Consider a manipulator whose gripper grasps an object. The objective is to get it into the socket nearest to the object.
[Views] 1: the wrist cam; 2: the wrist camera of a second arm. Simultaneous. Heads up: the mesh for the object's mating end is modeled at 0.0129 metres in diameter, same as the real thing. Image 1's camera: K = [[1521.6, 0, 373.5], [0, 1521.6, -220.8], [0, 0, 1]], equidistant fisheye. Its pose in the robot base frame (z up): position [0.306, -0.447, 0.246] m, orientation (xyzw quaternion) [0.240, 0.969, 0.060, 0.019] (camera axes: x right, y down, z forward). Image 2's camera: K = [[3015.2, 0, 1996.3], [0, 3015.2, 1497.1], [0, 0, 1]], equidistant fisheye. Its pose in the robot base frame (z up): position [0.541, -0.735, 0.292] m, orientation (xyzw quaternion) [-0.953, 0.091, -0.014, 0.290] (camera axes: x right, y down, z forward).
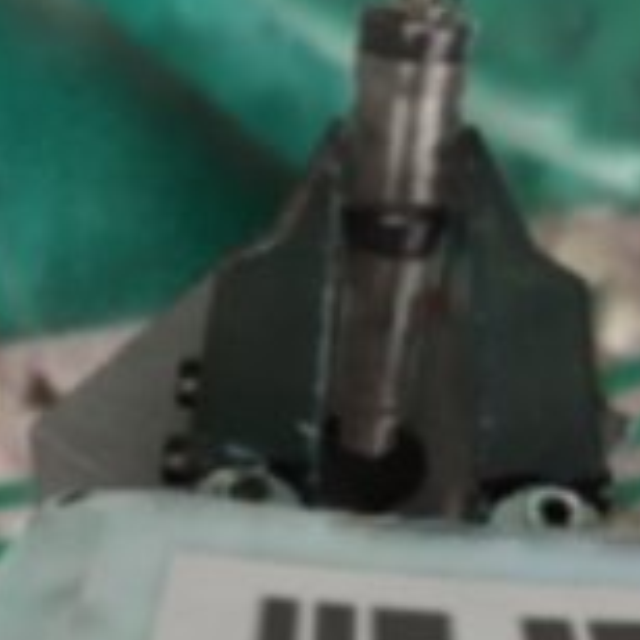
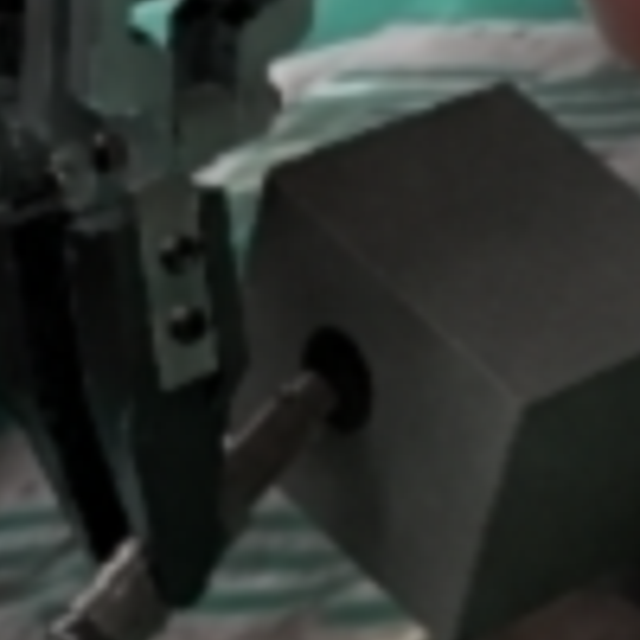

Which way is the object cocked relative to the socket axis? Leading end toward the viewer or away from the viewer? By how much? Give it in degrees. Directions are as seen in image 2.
toward, 9°
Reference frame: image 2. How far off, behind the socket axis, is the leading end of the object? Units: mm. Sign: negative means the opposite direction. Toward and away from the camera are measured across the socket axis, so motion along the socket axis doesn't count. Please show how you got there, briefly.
Image 2: leading end at (319, 388), socket at (337, 380)
Image 1: leading end at (366, 443), socket at (361, 460)
Let g be the gap along the axis, d the offset away from image 2's camera, and s the offset downward in image 2
s ≈ 0.1 mm
In image 2 it looks 2.9 mm out along the axis: 0.82 g + 0.57 d = 2.9
In image 1 it looks 0.4 mm across the axis (right is positive): 0.91 d - 0.41 s = 0.4
Solving: g = 3.2 mm, d = 0.5 mm
So: 0.5
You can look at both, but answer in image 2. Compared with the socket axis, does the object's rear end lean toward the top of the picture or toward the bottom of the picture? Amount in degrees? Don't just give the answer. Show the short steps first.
Leading end at (319, 388)
30 mm back along its center line: (190, 532)
If it were straight, that would be at (163, 461)
The difference has a component of 75.8 px toward the bottom of the picture
At about 6.79 px/mm, that's 75.8 / 6.79 = 11.2 mm
Its rear end leans asin(11.2 / 30) = 22° that way, so its leading end points toward the top of the picture
So: down, 22°
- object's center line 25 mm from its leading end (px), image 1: (388, 261)
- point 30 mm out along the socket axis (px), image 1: (384, 297)
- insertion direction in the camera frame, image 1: [-0.10, 0.90, 0.42]
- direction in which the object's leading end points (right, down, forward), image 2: [0.39, -0.82, 0.41]
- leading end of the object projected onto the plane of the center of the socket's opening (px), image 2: (336, 381)
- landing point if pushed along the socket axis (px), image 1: (364, 459)
